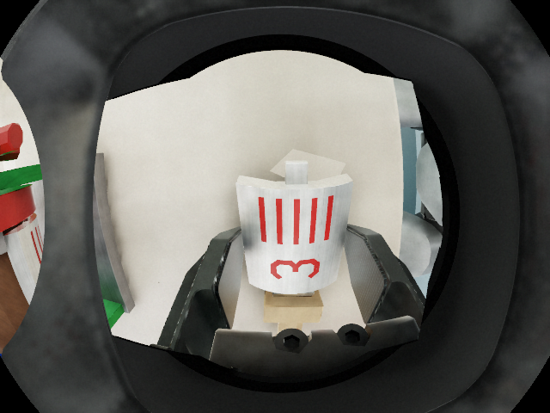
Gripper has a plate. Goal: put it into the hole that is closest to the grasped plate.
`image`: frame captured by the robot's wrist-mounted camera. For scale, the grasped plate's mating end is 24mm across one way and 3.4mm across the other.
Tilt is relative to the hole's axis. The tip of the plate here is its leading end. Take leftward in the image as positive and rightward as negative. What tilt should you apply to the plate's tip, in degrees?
2°

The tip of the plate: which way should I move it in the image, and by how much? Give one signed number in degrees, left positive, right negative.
2°

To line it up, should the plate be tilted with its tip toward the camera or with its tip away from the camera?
Tilt it 13° with its tip toward the camera.

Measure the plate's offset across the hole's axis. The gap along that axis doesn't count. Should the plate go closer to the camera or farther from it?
Farther
